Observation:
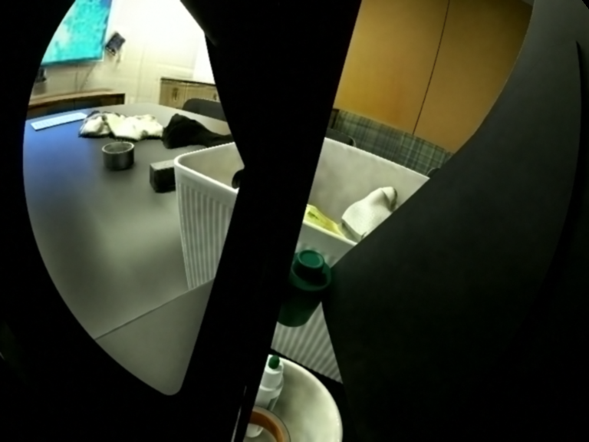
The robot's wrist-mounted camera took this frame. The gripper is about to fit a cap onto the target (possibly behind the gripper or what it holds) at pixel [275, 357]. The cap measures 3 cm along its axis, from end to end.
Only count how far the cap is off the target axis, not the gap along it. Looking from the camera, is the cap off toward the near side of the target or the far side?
Far side
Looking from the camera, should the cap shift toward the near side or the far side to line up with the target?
Near side
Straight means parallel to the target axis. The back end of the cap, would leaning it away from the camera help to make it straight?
Yes
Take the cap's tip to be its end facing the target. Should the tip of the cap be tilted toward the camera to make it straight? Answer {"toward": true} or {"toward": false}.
{"toward": true}
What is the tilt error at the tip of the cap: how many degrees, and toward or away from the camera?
3° away from the camera
